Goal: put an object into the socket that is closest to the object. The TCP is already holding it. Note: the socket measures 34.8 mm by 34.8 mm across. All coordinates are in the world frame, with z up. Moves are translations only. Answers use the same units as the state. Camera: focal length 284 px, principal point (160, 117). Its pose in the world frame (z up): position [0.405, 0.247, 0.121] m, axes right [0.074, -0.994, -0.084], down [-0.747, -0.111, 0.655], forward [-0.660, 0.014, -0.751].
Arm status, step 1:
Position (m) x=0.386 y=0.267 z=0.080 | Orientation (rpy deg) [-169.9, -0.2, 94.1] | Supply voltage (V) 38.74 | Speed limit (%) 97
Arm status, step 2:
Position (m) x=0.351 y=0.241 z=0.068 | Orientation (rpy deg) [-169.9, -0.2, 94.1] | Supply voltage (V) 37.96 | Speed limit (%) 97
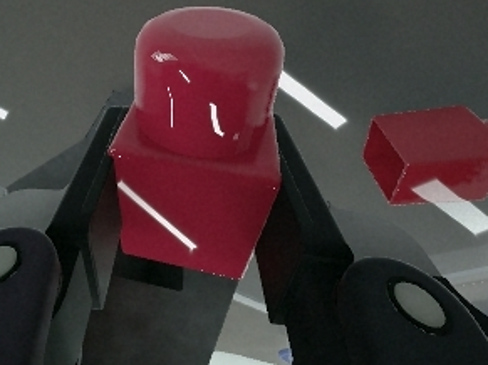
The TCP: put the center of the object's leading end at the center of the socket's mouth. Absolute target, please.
x=0.333 y=0.256 z=0.064
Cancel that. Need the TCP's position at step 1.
x=0.386 y=0.267 z=0.080
